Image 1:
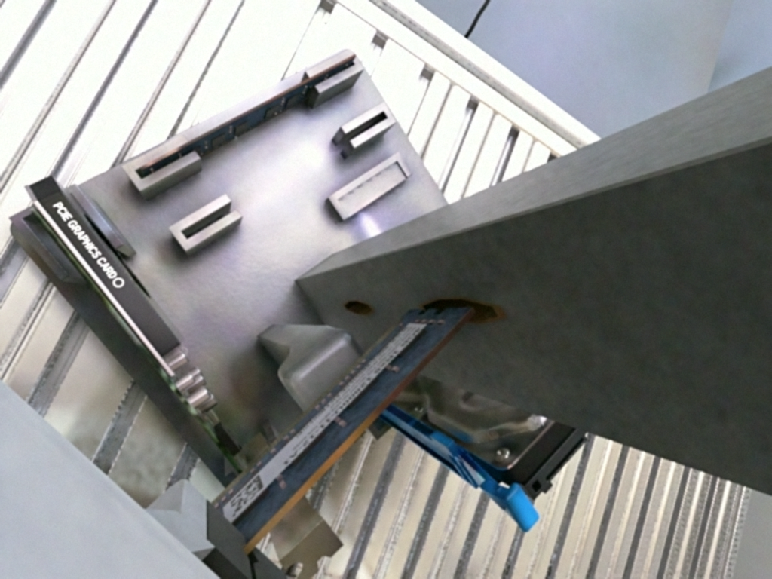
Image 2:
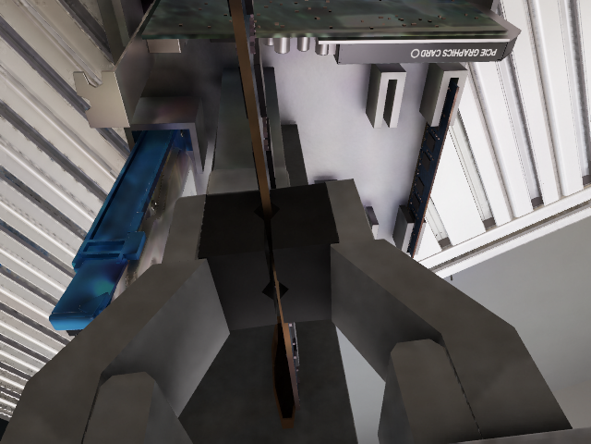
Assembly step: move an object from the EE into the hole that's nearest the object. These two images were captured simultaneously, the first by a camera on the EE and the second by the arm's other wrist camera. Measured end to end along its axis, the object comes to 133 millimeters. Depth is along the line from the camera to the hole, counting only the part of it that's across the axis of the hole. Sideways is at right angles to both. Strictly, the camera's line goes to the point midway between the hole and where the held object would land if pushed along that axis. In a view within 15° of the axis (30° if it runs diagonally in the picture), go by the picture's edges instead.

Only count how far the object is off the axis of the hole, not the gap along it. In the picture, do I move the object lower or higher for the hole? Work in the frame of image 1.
Move it lower in the picture.
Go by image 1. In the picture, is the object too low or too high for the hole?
It's too high in the picture.
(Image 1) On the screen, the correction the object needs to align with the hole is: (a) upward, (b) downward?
(b) downward
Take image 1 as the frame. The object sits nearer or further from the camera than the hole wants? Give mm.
Nearer, 2.3 mm.
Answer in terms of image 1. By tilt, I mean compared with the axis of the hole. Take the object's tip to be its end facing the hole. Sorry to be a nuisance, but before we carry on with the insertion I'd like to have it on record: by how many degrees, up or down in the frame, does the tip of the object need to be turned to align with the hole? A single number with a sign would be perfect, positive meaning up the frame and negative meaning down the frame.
-5°
